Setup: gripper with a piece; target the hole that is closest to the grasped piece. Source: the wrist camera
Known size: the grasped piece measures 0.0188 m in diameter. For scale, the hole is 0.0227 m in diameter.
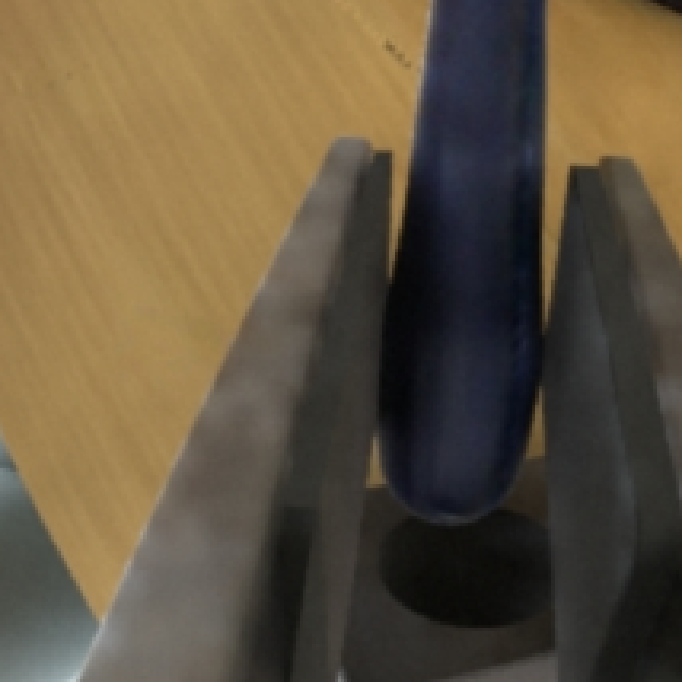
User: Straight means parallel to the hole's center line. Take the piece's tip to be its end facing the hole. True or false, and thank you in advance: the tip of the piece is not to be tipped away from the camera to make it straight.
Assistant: False

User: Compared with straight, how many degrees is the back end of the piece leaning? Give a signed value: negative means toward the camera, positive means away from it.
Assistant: +6°

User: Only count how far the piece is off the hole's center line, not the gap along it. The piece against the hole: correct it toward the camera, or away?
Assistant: toward the camera

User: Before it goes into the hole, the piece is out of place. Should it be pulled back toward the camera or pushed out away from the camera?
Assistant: Pulled back
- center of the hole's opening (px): [473, 561]
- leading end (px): [446, 506]
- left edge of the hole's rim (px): [377, 554]
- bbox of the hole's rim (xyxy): [376, 504, 569, 628]
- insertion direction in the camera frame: [-0.03, 0.92, 0.38]
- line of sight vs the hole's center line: 50°
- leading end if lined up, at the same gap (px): [475, 542]
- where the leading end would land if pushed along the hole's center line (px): [445, 525]
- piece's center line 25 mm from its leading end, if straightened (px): [456, 319]
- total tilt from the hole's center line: 6°
